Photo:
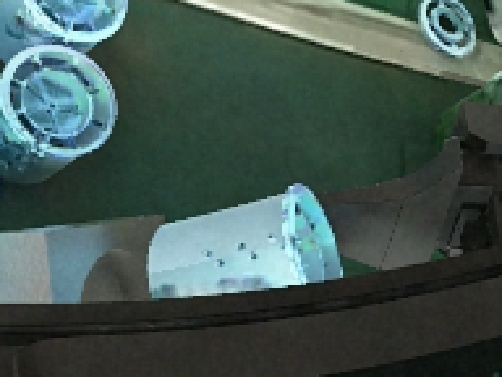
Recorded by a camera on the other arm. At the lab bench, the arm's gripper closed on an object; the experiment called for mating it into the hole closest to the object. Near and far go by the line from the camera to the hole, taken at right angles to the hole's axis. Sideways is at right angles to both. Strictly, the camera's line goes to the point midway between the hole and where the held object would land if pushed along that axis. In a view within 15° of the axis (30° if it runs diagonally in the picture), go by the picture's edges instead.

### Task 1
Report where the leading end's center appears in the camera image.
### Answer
(179, 285)

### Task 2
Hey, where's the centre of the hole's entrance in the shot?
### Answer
(121, 313)

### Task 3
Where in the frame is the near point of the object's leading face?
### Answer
(148, 285)

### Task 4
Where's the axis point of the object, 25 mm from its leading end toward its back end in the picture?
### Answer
(241, 271)

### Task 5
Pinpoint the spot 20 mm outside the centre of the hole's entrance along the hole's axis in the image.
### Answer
(166, 311)

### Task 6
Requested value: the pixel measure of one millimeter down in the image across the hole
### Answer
2.4

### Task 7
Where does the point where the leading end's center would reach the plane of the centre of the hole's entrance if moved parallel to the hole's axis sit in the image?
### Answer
(123, 288)

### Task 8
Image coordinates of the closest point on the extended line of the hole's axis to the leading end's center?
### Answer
(177, 311)

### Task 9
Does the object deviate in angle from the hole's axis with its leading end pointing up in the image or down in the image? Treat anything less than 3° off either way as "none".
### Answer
Down

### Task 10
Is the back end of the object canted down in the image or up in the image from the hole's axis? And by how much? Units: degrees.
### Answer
7° up

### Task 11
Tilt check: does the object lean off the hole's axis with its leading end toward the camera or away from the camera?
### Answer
Toward

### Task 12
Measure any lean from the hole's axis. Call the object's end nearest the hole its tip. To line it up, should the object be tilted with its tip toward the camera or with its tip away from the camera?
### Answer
Tilt it 5° with its tip away from the camera.
